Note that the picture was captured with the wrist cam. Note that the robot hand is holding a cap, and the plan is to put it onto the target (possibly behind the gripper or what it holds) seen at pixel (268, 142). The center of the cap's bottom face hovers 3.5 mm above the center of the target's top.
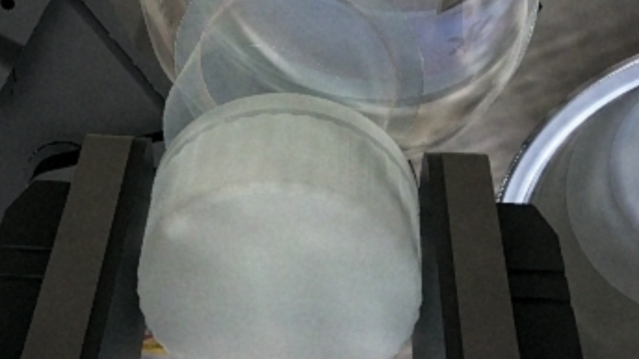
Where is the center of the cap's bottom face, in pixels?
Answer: x=285, y=207
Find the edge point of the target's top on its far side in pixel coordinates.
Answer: x=237, y=223
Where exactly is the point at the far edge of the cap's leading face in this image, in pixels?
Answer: x=246, y=305
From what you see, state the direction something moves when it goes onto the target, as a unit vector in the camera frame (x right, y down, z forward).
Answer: [0.17, -0.51, 0.84]
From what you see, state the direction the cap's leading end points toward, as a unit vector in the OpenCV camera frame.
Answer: [0.02, -0.54, 0.84]
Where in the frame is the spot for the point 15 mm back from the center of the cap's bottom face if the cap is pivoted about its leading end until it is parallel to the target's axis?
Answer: x=255, y=289
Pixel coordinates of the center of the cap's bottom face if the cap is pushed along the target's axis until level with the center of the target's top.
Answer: x=291, y=190
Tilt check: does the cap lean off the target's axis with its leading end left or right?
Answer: left
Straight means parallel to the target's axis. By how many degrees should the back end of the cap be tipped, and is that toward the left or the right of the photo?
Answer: 9°, toward the left.
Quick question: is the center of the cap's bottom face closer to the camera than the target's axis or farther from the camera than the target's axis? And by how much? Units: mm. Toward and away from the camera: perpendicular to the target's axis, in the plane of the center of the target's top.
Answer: farther, 5.2 mm
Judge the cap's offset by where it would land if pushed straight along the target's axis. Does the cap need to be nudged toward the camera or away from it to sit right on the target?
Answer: Toward it
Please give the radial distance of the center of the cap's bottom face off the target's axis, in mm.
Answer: 6.9 mm
